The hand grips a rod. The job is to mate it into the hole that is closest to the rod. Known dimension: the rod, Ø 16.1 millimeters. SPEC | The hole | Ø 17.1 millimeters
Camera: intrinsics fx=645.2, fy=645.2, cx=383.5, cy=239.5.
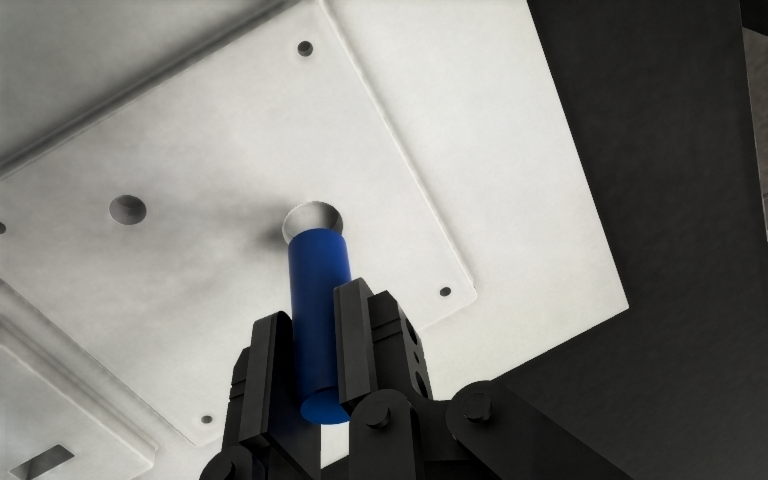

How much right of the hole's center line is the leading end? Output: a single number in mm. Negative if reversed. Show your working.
Leading end at (317, 248), hole at (313, 228)
Gap along the axis ≈ 9.8 mm
Pushed straight in, it lands at (312, 229)
Its miss has a component of 0.8 px left
Scale that way ≈ 3.51 px/mm
Offset = 0.8 / 3.51 = 0.2 mm
=> -0.2
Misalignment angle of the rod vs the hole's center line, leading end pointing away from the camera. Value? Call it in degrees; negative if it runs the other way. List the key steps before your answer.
If it were straight, the rod would be seen about 34° from end-on
It's seen about 46° from end-on
Its tail end leans 46 - 34 = 12° away from the camera, so its leading end points towards the camera
=> -12
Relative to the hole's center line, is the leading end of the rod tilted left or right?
Right
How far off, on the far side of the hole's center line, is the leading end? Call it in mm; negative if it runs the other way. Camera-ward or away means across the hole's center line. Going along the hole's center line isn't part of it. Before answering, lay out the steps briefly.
Leading end at (317, 248), hole at (313, 228)
Gap along the axis ≈ 9.8 mm
Pushed straight in, it lands at (312, 229)
Its miss has a component of 1.1 px away from the camera
Scale that way ≈ 2.96 px/mm
Offset = 1.1 / 2.96 = 0.4 mm
=> 0.4
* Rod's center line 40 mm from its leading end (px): (330, 372)
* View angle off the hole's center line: 32°
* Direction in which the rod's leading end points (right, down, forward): [-0.15, -0.71, 0.69]
